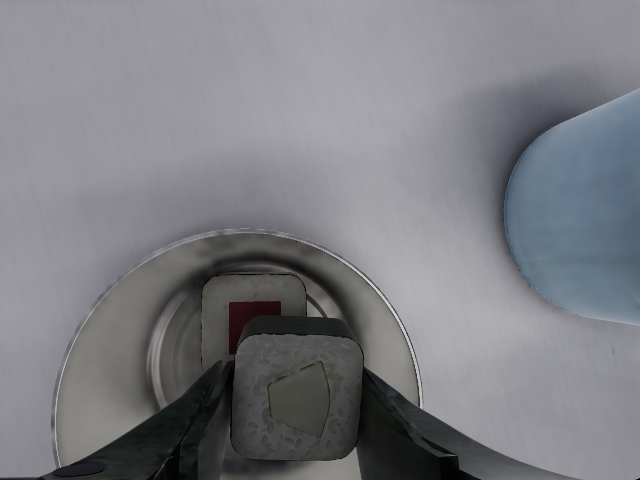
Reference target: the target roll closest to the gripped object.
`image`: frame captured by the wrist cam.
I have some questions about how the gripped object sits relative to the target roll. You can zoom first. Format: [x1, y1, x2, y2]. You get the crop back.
[150, 150, 480, 480]
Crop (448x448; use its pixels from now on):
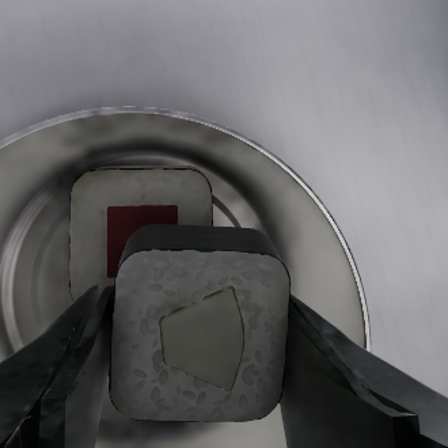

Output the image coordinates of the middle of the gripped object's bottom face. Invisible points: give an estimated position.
[197, 298]

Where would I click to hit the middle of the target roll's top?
[141, 240]

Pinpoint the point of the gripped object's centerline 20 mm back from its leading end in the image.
[200, 331]

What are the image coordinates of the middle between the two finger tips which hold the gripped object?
[201, 268]

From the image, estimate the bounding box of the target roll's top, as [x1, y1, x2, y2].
[67, 167, 213, 316]

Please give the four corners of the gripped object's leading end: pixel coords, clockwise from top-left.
[125, 221], [276, 227], [266, 372], [117, 370]

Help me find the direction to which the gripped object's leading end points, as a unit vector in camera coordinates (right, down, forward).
[-0.09, -0.06, 0.99]

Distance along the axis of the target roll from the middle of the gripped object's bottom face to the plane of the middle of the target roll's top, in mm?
Can't tell exactly when looking along the axis: probably 8 to 26 mm. A side view would settle it.

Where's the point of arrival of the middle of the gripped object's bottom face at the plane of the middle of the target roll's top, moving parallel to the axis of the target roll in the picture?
[196, 287]

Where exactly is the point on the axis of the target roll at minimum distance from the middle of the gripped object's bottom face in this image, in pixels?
[137, 247]

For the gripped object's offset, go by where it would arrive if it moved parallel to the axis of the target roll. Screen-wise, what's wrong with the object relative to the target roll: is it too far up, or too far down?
It's too far down on the screen.

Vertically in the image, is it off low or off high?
Low

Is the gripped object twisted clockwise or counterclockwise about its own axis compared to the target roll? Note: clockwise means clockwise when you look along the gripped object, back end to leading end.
clockwise

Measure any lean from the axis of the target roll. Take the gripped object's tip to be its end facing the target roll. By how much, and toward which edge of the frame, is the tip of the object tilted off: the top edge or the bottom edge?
6° toward the top edge

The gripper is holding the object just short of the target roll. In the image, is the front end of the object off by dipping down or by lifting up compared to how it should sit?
up
